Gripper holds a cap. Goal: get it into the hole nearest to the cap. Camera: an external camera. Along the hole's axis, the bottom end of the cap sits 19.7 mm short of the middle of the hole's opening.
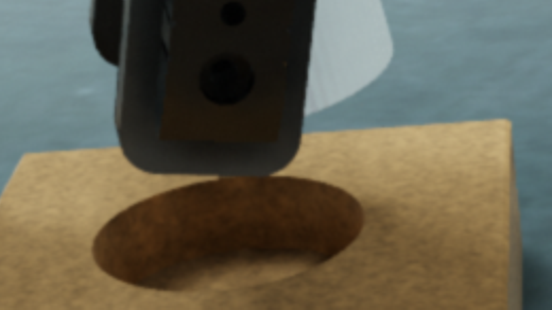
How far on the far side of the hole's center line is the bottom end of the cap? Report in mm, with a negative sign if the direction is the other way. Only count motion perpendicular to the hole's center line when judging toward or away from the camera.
1
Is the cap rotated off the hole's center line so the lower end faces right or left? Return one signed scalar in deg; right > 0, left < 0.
8
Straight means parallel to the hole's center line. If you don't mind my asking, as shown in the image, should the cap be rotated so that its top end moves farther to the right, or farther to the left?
Its top end should move 8° farther to the right.
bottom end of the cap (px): (275, 79)
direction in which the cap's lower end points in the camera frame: [0.26, 0.91, 0.32]
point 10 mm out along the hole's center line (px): (218, 160)
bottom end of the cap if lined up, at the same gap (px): (209, 91)
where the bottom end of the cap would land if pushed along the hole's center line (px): (293, 218)
